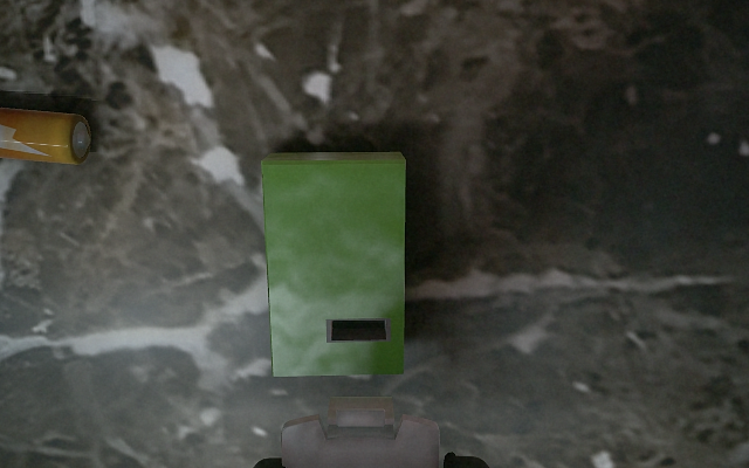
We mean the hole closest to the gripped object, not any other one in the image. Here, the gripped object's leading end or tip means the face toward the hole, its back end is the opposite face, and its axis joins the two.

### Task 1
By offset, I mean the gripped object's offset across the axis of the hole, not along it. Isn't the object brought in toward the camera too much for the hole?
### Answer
No
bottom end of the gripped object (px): (361, 399)
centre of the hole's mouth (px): (358, 330)
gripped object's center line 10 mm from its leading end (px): (360, 432)
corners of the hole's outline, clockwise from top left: (330, 320), (386, 320), (386, 339), (331, 340)
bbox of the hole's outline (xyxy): [330, 320, 386, 340]
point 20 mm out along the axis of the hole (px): (359, 376)
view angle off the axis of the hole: 23.3°
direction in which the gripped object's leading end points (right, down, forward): [-0.02, -0.23, 0.97]
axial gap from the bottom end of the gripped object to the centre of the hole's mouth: 23 mm
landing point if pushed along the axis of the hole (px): (360, 343)
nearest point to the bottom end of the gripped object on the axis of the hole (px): (359, 384)
